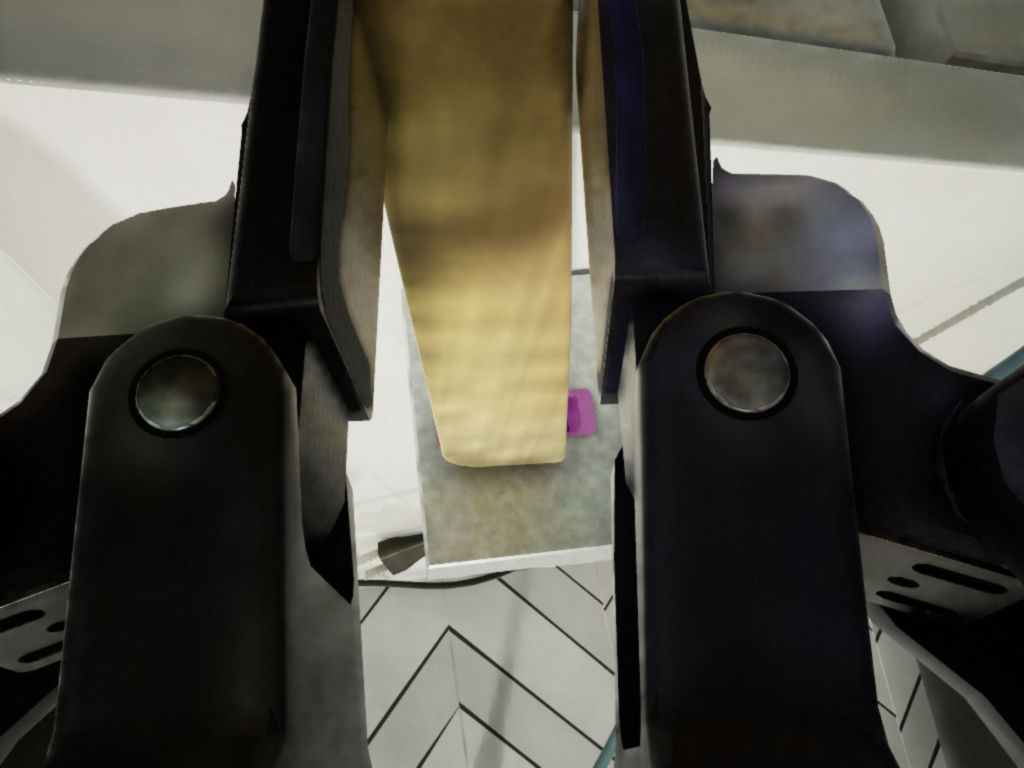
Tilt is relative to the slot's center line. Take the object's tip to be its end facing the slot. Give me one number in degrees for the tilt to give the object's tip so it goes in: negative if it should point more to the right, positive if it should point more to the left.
+4.8°
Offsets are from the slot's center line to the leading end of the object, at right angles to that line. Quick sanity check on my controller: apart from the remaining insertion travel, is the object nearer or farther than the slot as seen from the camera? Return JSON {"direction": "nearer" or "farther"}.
{"direction": "nearer"}
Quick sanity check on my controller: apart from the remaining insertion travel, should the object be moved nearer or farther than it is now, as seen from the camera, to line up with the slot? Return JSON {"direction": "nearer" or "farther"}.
{"direction": "farther"}
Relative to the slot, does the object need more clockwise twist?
No.
